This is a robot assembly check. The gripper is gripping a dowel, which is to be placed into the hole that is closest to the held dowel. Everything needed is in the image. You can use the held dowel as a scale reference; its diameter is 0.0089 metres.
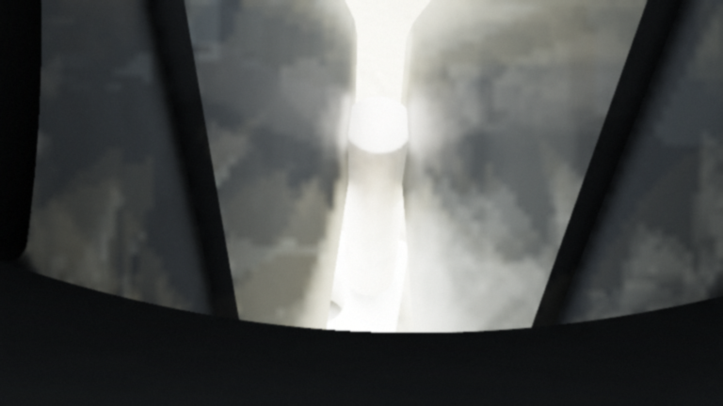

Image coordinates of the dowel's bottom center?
x=369, y=273

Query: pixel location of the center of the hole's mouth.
x=318, y=295

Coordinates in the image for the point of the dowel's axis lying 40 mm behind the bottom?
x=376, y=156

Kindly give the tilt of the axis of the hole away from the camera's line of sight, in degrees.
21°

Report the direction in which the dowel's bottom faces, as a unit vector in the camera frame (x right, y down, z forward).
[-0.01, 0.48, 0.88]

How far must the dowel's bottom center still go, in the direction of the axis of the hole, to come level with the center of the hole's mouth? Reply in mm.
3.6 mm

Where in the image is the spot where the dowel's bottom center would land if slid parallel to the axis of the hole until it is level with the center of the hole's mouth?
x=369, y=281

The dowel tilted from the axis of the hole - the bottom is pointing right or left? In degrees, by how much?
0°

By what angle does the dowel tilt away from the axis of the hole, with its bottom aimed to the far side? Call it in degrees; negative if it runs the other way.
-1

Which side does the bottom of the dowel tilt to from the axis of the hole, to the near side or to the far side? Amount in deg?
near side, 1°

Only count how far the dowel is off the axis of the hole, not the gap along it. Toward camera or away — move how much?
2.8 mm toward the camera.

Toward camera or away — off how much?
2.8 mm away from the camera.

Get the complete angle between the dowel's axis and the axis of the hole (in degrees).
1°
